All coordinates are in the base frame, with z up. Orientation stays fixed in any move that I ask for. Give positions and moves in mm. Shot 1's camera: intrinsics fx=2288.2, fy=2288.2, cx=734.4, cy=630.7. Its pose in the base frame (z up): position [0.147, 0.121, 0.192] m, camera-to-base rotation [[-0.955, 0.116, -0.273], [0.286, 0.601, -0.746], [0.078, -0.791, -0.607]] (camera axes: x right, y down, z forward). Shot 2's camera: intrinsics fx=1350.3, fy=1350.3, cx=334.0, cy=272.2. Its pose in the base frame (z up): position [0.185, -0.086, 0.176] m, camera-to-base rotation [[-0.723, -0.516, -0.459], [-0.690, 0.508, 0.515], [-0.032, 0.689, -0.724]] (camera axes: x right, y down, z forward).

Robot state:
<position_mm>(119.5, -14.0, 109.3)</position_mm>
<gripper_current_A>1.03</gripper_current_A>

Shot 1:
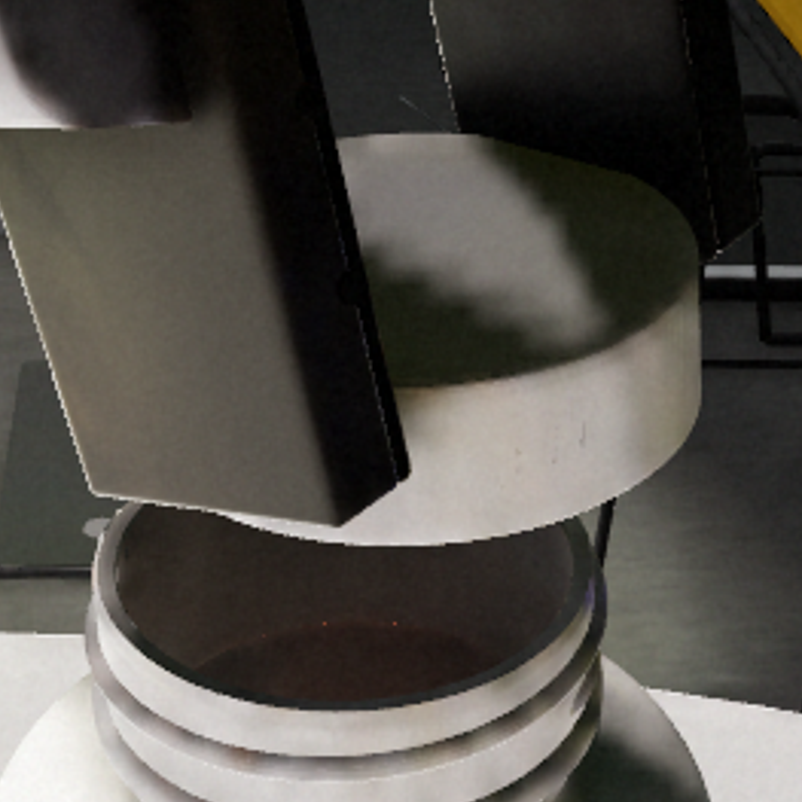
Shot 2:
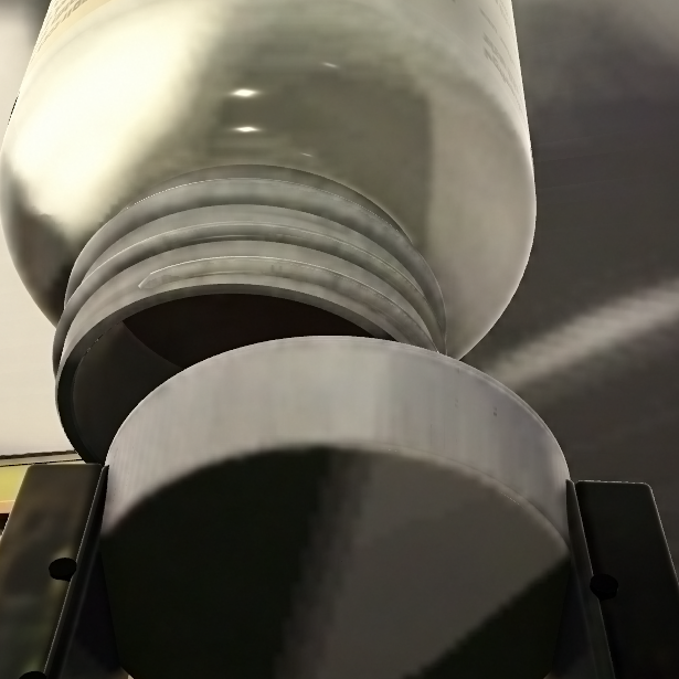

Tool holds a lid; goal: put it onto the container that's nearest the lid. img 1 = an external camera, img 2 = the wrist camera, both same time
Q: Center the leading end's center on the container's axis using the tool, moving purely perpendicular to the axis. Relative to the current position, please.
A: (6.3, 5.8, 0.0)
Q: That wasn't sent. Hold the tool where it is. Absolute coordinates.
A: (119.5, -14.0, 109.3)
